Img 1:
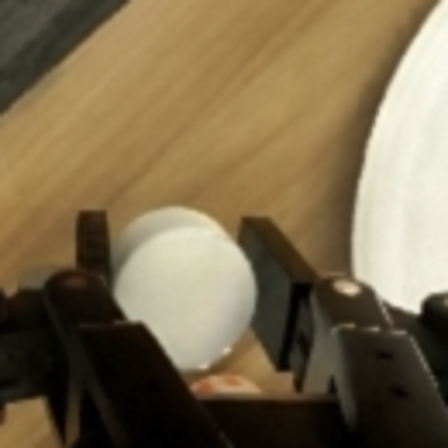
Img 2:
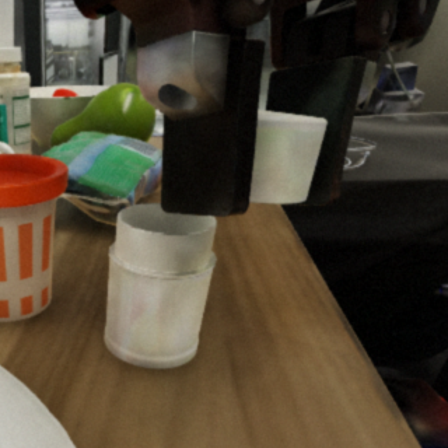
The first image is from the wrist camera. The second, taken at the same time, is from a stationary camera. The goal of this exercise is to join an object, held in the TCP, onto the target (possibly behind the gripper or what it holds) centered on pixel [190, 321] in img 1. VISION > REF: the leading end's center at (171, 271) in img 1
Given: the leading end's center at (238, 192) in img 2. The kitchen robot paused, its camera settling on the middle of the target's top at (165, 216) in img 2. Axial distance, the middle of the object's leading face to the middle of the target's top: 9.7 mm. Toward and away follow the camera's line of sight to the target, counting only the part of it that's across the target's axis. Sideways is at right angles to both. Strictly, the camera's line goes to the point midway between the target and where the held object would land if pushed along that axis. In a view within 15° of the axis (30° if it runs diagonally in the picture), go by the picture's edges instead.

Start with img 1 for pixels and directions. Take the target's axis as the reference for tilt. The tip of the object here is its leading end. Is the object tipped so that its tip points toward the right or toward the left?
Its tip points toward the right.
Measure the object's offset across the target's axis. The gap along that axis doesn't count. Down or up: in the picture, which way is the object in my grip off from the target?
up
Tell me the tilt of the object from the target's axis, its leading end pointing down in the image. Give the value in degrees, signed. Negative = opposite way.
-3
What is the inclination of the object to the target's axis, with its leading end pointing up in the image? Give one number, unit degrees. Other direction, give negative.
3
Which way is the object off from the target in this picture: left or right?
left
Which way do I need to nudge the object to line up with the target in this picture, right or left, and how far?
Right, 8.7 mm
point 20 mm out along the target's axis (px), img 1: (215, 349)
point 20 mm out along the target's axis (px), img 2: (174, 149)
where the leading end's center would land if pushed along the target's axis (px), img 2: (231, 225)
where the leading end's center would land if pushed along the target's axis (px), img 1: (160, 261)
